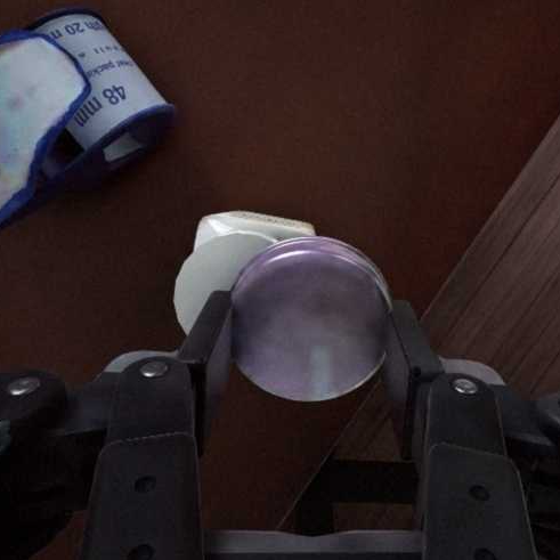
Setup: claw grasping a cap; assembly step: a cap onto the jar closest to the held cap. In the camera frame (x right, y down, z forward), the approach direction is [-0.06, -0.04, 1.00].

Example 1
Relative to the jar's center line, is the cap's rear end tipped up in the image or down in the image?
Down
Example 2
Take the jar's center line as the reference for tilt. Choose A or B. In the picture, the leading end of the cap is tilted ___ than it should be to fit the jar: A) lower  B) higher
B
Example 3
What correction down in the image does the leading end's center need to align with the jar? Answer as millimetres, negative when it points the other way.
-2
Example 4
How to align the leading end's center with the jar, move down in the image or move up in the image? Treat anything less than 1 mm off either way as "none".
Up
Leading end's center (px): [310, 312]
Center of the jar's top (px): [239, 297]
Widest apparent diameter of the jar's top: 132 px
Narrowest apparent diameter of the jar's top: 127 px
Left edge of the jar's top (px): [173, 298]
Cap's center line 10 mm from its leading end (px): [310, 329]
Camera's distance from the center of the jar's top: 15.0 cm
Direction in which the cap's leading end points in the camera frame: [-0.05, -0.26, 0.96]
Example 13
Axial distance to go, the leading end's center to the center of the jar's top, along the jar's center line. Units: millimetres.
Hard to tell from nearly end-on: probably 11 to 27 mm. A side view would settle it.
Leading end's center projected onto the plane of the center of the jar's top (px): [310, 301]
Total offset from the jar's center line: 21 mm
